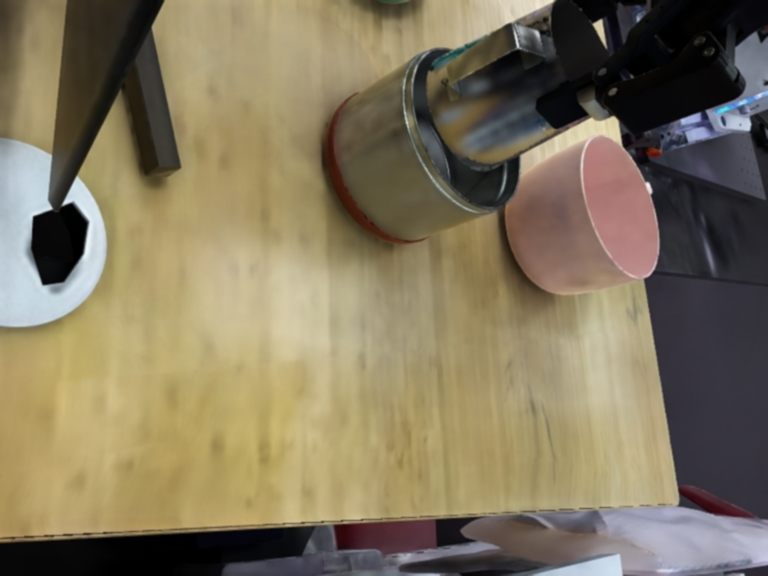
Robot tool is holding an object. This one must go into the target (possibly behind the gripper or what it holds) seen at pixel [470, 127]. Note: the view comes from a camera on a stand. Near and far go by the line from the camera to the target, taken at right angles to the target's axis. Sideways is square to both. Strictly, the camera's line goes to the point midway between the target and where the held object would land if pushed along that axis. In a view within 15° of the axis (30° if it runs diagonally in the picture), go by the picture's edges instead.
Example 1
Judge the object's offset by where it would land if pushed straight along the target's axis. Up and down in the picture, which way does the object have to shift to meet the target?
Down
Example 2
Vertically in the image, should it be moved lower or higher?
Lower
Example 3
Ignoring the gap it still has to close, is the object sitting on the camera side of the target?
Yes
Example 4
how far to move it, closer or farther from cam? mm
farther, 6 mm
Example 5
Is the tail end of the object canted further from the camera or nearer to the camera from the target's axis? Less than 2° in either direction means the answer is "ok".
ok
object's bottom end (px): [466, 113]
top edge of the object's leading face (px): [440, 56]
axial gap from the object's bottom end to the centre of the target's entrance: 6 mm
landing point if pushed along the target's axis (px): [459, 117]
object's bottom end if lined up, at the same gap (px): [477, 124]
